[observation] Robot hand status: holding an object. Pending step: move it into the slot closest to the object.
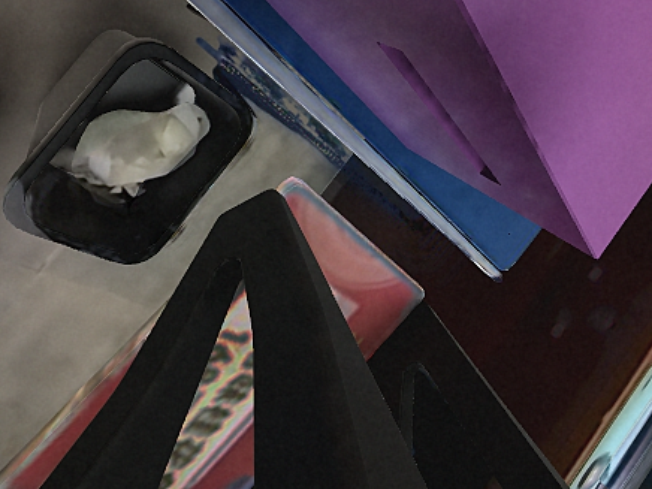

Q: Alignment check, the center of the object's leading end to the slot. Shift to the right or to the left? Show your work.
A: Leading end at (370, 242), slot at (449, 126)
Gap along the axis ≈ 34.6 mm
Pushed straight in, it lands at (457, 128)
Its miss has a component of 7.5 px to the right
Scale that way ≈ 4.12 px/mm
Offset = 7.5 / 4.12 = 1.8 mm
Answer: left
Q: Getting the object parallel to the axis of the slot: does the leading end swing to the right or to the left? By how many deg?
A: left, 6°
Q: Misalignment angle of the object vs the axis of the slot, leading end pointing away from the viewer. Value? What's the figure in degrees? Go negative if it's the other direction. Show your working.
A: If it were straight, the object would be seen about 94° from end-on
It's seen about 93° from end-on
Its rear end leans 94 - 93 = 1° toward the viewer, so its leading end points away from the viewer
Answer: 1
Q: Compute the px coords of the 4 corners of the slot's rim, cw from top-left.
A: (375, 41), (401, 50), (502, 186), (479, 174)
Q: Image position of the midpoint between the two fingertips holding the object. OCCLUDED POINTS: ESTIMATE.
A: (338, 265)
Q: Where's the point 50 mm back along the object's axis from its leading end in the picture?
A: (220, 402)
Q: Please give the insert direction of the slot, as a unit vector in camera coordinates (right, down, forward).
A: [0.61, -0.78, 0.08]
